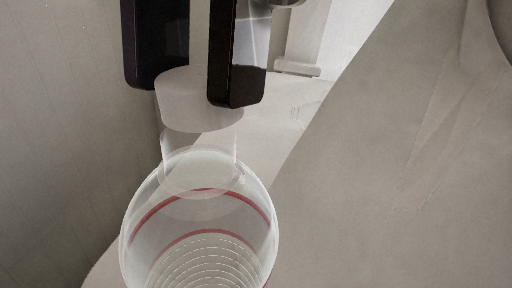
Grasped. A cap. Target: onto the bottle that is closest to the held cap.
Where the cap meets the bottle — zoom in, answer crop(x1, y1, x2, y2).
crop(100, 40, 290, 230)
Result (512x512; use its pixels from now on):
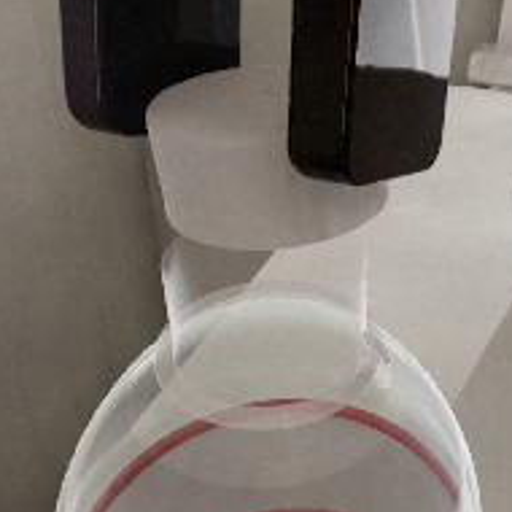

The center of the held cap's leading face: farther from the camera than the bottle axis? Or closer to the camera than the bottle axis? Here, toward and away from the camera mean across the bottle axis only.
Farther

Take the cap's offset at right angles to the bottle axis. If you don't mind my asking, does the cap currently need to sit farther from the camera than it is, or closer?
closer

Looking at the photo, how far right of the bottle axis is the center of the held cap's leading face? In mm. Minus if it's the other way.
1.7

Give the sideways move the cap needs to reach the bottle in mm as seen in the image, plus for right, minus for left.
-1.7 mm

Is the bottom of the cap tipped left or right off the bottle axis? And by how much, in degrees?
Right, 6°

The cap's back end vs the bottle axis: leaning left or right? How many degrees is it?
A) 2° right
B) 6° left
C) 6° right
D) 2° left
B

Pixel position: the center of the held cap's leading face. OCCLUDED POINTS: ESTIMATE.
[280, 194]

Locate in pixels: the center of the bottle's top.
[272, 339]

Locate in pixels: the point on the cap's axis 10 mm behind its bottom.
[269, 117]

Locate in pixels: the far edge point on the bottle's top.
[270, 278]

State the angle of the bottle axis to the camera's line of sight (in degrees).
51°

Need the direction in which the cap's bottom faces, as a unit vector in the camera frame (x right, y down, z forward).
[0.01, 0.83, 0.55]

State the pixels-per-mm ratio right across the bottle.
7.9

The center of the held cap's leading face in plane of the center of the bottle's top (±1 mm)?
No

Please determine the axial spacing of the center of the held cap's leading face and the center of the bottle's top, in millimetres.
16.6 mm

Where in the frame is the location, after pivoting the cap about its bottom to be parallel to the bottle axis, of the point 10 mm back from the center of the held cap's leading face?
[278, 117]

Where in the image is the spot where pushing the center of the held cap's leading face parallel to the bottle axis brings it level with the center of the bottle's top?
[284, 302]
